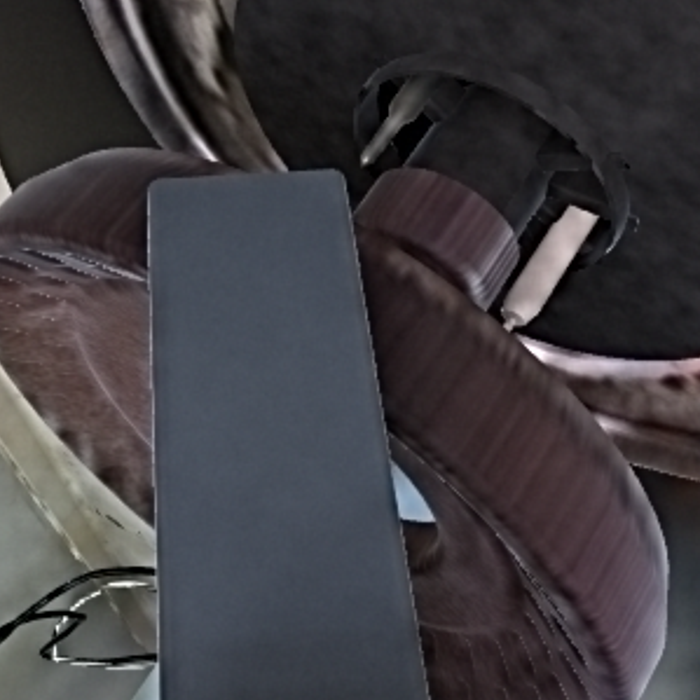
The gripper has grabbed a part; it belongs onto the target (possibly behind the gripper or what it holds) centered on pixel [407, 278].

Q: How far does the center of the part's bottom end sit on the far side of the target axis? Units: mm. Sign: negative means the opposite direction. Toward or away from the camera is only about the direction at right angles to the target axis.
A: 0.2

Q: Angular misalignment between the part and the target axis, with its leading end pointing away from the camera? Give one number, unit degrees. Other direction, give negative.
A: 4

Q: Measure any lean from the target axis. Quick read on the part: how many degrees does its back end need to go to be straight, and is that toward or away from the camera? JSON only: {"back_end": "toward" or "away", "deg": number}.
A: {"back_end": "away", "deg": 4}

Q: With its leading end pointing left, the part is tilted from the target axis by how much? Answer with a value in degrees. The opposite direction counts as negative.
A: -1
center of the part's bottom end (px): (313, 414)
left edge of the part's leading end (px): (41, 217)
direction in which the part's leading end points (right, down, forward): [0.60, -0.71, 0.37]
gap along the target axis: 30.1 mm
